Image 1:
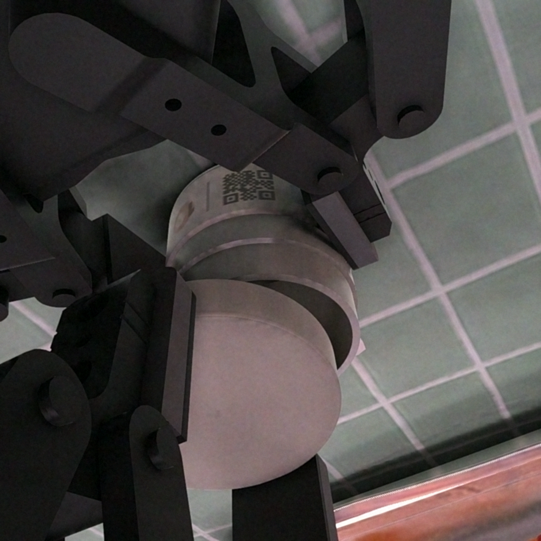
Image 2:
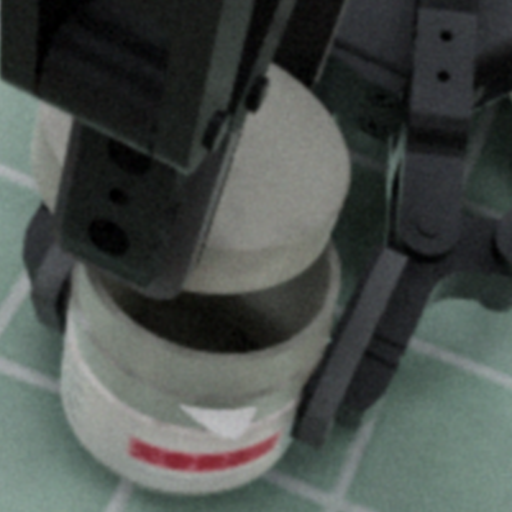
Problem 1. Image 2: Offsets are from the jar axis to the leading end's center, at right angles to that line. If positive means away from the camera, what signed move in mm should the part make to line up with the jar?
-8.0 mm
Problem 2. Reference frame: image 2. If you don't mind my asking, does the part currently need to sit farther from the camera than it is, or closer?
closer
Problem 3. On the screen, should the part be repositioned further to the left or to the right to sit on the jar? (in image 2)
It should be repositioned further to the right.
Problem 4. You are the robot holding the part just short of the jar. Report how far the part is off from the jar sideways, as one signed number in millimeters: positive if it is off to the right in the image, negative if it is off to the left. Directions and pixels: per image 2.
-7.5 mm
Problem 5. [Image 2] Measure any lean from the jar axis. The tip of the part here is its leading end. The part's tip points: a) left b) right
a
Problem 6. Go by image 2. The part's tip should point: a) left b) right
b
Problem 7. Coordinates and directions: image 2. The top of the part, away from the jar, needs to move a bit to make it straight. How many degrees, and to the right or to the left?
4° to the left
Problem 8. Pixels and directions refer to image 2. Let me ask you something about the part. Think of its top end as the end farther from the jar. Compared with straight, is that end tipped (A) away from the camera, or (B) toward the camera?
A
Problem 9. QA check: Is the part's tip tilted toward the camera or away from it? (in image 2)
The tip is tilted 5° toward the camera.
